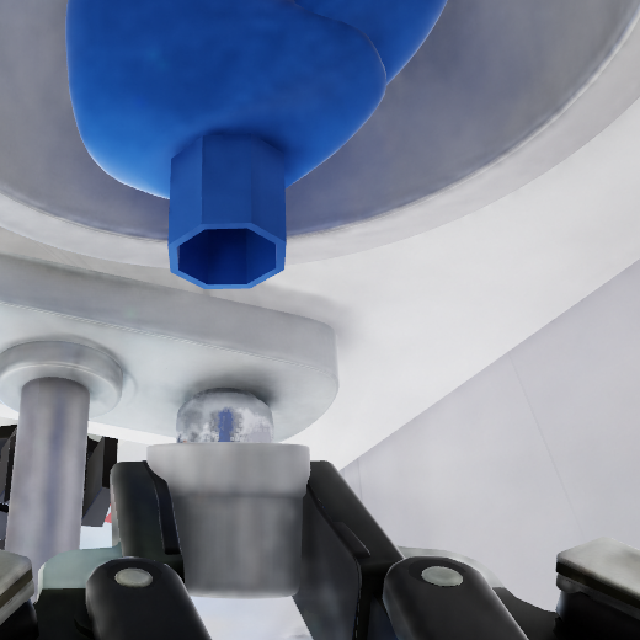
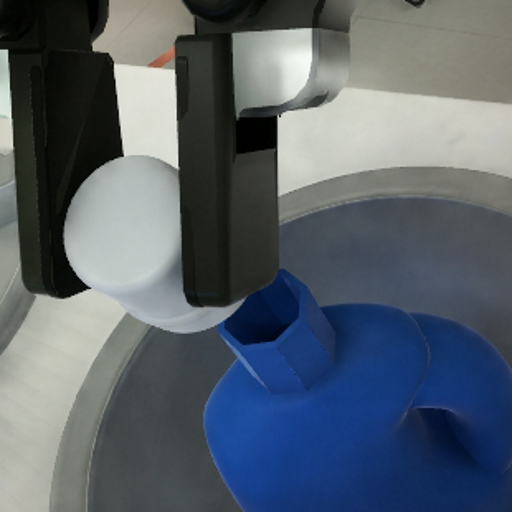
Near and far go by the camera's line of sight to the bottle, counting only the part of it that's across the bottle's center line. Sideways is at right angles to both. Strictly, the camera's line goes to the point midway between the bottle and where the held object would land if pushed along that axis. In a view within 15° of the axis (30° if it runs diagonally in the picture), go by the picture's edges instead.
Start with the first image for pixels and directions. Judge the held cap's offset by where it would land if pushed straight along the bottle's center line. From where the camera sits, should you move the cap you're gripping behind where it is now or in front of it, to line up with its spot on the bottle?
In front

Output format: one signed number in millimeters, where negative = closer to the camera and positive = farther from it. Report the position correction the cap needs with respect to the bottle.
-9.3

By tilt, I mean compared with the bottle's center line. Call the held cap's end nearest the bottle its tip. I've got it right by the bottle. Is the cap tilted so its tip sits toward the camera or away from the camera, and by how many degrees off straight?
Tip toward the camera, 22.2°

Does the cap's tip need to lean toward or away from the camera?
It needs to lean away from the camera.

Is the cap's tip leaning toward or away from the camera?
It's leaning toward the camera.
